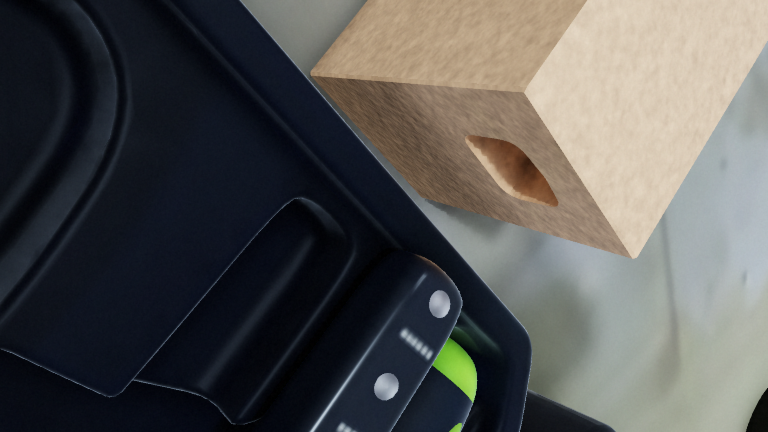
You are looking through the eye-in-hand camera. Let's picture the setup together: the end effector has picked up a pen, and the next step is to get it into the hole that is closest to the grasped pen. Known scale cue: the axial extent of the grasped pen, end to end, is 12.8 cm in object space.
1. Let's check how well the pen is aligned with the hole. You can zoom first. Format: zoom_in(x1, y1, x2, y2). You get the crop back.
zoom_in(180, 32, 580, 432)
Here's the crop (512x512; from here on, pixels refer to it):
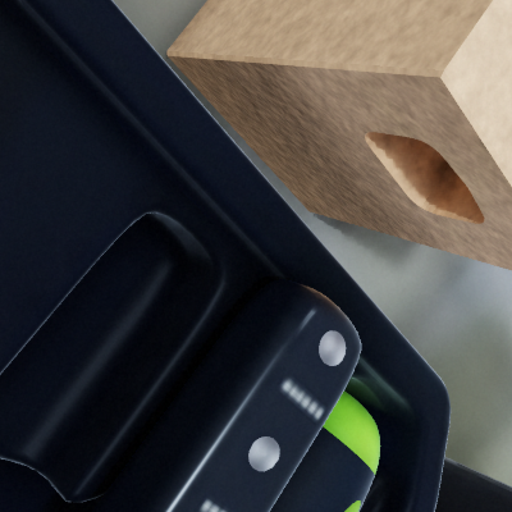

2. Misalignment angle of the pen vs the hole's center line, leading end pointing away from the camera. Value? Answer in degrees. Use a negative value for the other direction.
0

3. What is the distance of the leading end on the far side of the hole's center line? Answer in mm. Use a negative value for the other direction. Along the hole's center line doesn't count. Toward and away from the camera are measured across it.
+2.5

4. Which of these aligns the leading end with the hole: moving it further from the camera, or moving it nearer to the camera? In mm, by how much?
2.5 mm nearer

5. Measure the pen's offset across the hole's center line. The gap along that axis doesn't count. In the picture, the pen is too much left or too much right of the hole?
Too much left

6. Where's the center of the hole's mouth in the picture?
(426, 179)

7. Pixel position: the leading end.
(325, 300)

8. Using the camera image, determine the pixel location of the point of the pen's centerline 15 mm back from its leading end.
(258, 400)

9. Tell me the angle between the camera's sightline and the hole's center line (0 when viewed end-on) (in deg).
68

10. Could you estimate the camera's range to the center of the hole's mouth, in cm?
11.0 cm

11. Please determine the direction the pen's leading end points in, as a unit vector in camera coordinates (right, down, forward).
[0.56, -0.80, 0.22]

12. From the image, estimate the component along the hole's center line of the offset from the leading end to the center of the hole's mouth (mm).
20.1

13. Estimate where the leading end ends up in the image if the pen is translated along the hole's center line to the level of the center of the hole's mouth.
(409, 177)
